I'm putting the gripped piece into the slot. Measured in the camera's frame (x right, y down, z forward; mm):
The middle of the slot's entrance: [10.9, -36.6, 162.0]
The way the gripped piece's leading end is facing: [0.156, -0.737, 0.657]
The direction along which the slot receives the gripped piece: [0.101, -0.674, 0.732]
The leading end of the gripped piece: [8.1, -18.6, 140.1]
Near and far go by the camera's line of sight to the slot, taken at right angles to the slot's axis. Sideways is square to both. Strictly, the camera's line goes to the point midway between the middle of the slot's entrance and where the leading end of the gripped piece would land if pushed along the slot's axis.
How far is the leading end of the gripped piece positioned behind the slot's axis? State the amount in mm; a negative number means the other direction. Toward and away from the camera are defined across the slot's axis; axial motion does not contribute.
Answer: -2
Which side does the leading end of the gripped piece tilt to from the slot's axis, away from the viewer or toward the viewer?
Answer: Toward
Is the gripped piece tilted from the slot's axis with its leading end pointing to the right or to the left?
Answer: Right
